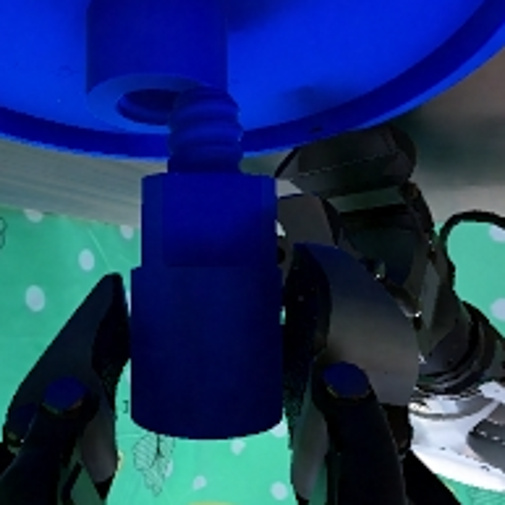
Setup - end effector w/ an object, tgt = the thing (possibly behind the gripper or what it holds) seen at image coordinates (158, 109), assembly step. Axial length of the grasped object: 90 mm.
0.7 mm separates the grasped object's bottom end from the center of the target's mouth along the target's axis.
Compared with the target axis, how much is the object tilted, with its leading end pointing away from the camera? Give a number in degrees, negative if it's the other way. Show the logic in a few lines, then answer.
If it were straight, the object would be seen about 66° from end-on
It's seen about 67° from end-on
Its tail end leans 67 - 66 = 1° away from the camera, so its leading end points toward the camera
So: -1

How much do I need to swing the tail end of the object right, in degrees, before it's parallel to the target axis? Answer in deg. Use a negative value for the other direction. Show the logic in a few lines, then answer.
Leading end at [204, 99]
50 mm back along its center line: [205, 271]
If it were straight, that would be at [204, 271]
The difference has a component of 1.0 px right
At about 3.47 px/mm, that's 1.0 / 3.47 = 0.3 mm
Its tail end leans asin(0.3 / 50) = 0° that way
So: 0

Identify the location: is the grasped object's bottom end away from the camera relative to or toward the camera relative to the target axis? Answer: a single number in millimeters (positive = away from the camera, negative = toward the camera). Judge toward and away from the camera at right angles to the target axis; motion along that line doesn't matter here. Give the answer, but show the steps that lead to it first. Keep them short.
Leading end at [204, 99], target at [158, 109]
Gap along the axis ≈ 0.7 mm
Pushed straight in, it lands at [204, 97]
Its miss has a component of 12.8 px toward the camera
Scale that way ≈ 1.44 px/mm
Offset = 12.8 / 1.44 = 8.9 mm
So: -8.9

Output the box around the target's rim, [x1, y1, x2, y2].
[116, 90, 199, 125]

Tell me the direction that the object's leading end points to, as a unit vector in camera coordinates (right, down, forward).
[0.00, -1.00, 0.02]

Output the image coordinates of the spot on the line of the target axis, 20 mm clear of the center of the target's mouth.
[158, 173]

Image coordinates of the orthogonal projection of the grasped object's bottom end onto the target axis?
[158, 111]
